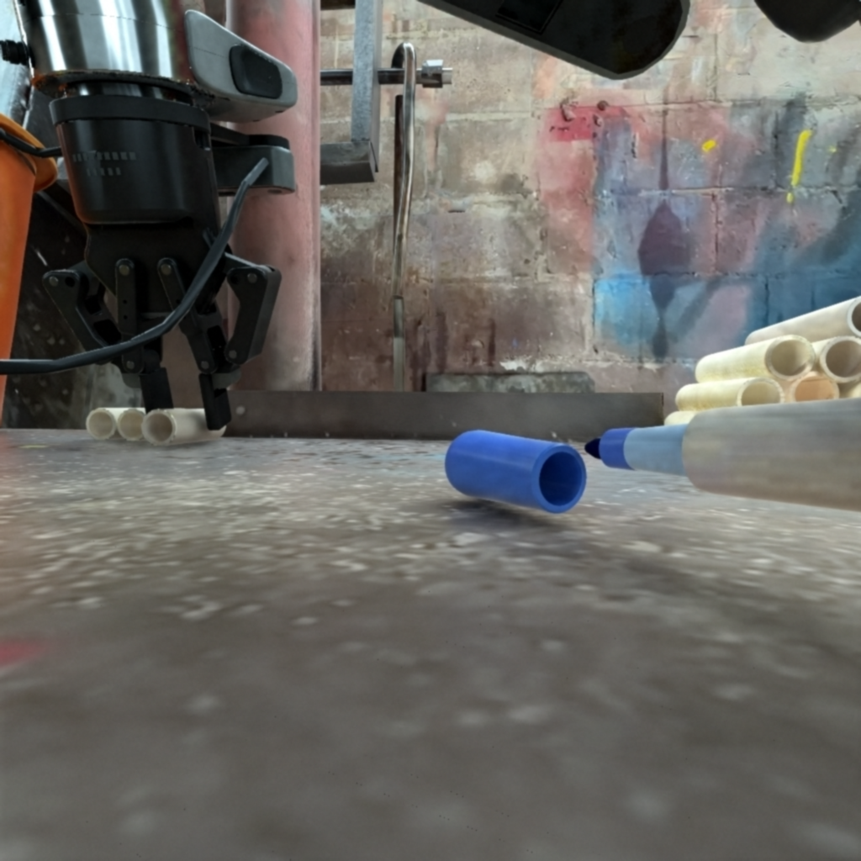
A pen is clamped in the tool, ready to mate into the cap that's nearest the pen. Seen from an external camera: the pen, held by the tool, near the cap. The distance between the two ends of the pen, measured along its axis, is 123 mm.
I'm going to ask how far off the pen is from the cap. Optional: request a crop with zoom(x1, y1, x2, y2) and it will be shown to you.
zoom(530, 350, 750, 570)
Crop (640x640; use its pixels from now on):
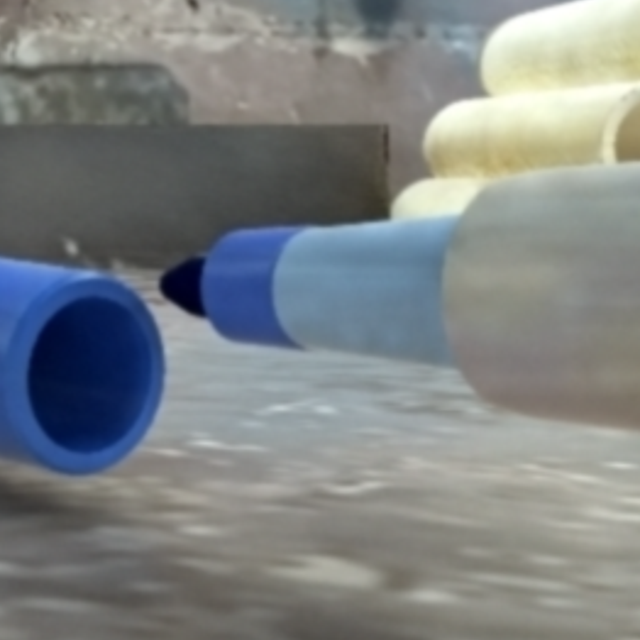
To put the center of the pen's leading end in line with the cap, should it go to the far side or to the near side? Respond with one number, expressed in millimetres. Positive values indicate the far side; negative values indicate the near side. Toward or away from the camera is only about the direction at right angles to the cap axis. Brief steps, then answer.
Leading end at (166, 285), cap at (90, 375)
Gap along the axis ≈ 3.5 mm
Pushed straight in, it lands at (132, 281)
Its miss has a component of 28.8 px to the far side
Scale that way ≈ 10.74 px/mm
Offset = 28.8 / 10.74 = 2.7 mm
=> -2.7
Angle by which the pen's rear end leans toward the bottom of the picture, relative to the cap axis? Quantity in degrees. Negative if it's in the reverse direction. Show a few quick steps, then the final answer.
Leading end at (166, 285)
30 mm back along its center line: (566, 295)
If it were straight, that would be at (558, 323)
The difference has a component of 29.7 px toward the top of the picture
At about 18.51 px/mm, that's 29.7 / 18.51 = 1.6 mm
Its rear end leans asin(1.6 / 30) = 3° that way, so its leading end points toward the bottom of the picture
=> -3
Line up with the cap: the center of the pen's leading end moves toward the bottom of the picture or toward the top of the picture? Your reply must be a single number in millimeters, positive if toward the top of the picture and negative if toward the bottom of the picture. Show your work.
Leading end at (166, 285), cap at (90, 375)
Gap along the axis ≈ 3.5 mm
Pushed straight in, it lands at (132, 281)
Its miss has a component of 97.9 px toward the top of the picture
Scale that way ≈ 13.81 px/mm
Offset = 97.9 / 13.81 = 7.1 mm
=> -7.1
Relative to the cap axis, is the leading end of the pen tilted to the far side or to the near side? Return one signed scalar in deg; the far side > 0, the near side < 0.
-1
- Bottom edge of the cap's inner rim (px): (80, 454)
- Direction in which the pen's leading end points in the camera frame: [-0.47, 0.01, 0.88]
